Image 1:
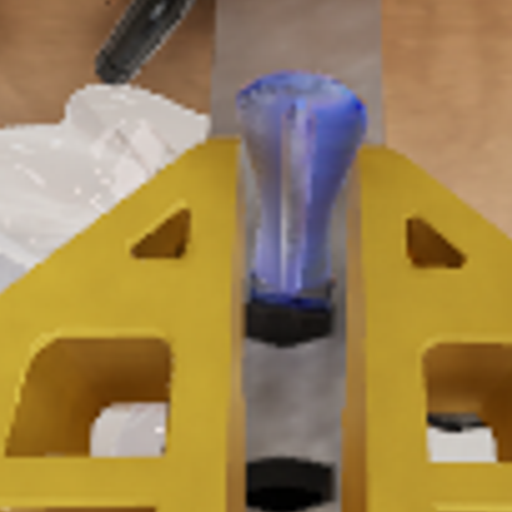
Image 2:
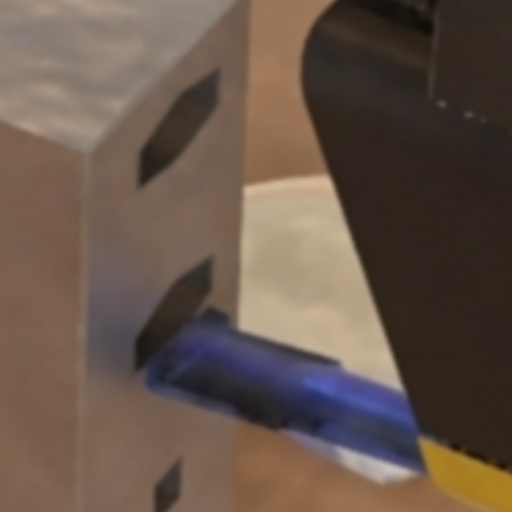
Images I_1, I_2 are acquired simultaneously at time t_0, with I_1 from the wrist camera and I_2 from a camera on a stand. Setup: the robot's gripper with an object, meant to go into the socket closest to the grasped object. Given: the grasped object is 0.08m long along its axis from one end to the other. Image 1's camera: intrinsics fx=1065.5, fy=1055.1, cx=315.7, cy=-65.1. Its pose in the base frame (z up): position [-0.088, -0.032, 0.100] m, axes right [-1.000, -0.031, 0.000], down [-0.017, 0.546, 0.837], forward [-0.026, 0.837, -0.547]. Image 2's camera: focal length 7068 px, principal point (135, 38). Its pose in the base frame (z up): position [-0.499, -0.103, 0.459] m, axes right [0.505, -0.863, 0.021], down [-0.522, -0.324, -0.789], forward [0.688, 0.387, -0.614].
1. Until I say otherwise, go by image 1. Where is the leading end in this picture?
(290, 299)
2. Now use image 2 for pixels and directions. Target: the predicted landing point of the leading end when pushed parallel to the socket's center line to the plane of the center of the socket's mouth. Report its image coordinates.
(167, 343)
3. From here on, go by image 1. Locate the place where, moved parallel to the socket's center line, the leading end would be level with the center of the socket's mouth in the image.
(290, 300)
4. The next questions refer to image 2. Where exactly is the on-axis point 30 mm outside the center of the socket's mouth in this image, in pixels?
(478, 432)
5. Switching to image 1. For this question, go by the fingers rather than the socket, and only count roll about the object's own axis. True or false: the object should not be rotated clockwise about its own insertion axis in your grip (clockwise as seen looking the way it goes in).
True
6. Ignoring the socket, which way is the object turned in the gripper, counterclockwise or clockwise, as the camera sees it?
It's turned clockwise in the gripper.
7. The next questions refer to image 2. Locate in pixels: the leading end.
(175, 347)
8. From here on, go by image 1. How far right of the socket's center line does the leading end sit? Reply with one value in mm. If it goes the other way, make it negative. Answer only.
1
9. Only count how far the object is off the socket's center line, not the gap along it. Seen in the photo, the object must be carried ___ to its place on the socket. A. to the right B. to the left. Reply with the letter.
B
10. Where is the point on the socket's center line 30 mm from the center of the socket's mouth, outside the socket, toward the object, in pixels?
(285, 261)
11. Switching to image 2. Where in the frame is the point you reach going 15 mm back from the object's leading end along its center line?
(326, 398)
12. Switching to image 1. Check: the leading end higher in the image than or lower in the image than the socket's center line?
higher
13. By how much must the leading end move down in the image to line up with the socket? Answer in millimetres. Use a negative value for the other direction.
3
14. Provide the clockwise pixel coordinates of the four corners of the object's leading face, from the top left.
(252, 283), (331, 294), (328, 315), (249, 304)
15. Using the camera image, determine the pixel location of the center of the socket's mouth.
(284, 322)
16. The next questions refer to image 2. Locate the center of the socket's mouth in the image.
(172, 312)
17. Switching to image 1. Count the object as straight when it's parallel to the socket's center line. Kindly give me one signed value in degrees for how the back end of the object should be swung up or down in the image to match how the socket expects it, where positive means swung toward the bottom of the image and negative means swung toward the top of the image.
-3°
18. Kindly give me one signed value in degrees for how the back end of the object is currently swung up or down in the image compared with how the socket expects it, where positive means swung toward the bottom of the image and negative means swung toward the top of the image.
+3°
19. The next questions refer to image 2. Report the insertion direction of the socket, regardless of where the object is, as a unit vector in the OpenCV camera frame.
[-0.86, -0.32, 0.39]
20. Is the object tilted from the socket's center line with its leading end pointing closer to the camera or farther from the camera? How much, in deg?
2° farther
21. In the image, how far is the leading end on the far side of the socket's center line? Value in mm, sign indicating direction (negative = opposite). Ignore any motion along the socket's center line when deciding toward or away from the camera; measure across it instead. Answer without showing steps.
1
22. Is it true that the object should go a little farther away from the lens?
No
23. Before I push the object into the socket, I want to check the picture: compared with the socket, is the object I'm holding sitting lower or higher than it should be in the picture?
lower
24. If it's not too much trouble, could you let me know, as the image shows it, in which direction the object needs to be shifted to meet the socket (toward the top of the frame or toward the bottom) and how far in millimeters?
Toward the top of the frame, 3 mm
